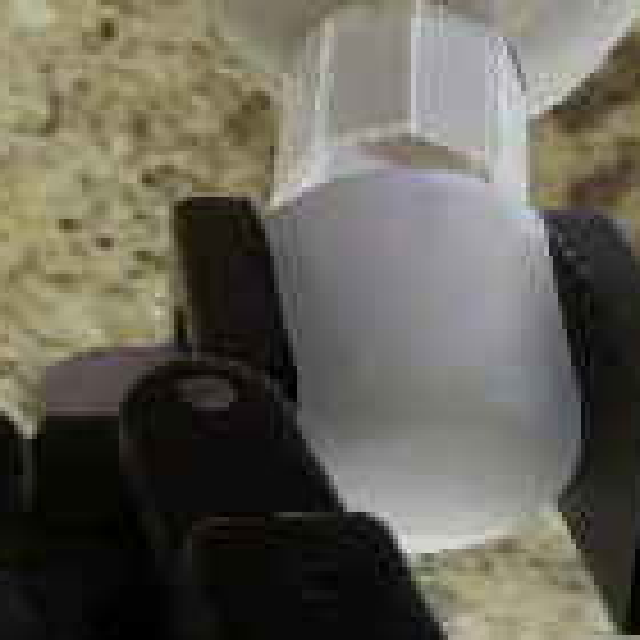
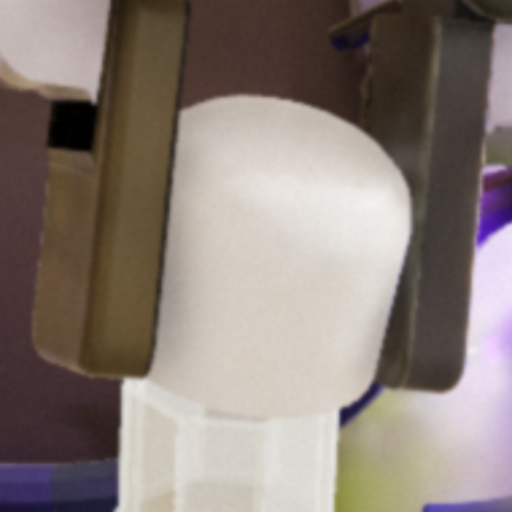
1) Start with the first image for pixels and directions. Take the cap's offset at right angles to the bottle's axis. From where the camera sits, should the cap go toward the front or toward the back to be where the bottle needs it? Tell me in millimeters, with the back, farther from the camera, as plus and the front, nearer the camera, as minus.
-1.9 mm
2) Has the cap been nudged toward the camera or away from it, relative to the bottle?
Away from it
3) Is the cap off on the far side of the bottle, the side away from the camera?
Yes
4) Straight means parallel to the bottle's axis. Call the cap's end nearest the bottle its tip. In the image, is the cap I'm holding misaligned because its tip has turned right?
No
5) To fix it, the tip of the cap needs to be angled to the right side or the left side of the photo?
It needs to be angled to the right side.
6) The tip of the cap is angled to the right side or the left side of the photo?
It is angled to the left side.
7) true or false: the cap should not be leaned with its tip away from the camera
false
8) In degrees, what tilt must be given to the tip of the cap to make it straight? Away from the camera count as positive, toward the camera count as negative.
+6°
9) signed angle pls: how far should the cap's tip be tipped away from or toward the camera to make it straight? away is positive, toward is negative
+6°
